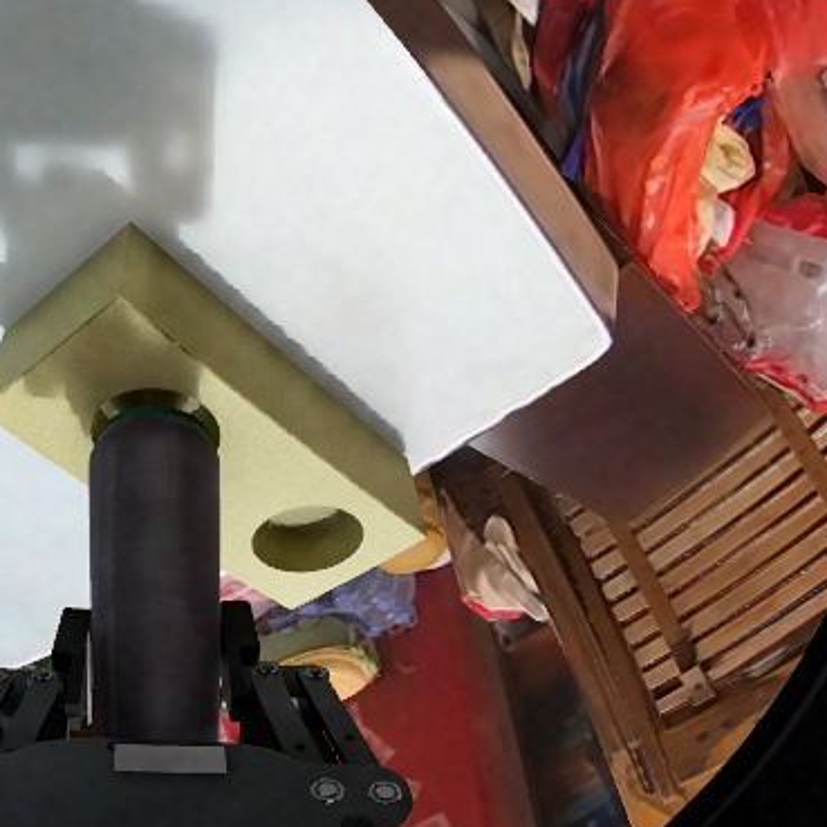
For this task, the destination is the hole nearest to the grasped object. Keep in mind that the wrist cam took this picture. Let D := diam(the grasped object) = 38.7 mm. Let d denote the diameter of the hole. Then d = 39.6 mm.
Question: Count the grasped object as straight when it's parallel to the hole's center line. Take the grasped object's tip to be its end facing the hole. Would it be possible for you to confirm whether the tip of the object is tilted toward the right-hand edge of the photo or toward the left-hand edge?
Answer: It is tilted toward the left-hand edge.
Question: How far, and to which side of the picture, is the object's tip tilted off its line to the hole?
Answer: 3° to the left
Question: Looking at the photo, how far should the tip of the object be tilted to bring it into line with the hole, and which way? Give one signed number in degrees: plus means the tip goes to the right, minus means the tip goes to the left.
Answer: 3°
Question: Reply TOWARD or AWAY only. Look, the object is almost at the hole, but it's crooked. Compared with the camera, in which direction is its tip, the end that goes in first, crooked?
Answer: TOWARD
